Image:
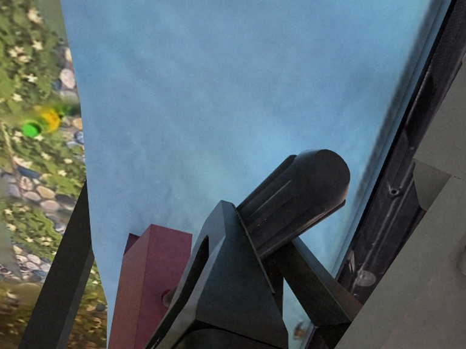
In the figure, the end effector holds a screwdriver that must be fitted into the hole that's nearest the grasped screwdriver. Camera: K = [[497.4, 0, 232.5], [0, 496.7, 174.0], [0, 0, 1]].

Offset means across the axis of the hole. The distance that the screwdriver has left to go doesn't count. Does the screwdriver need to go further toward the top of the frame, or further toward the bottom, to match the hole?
Further toward the top
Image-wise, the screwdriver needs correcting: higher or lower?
Higher
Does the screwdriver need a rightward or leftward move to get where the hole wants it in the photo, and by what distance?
Rightward, 2 mm
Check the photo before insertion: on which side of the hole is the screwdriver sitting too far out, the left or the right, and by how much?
The left, 2 mm
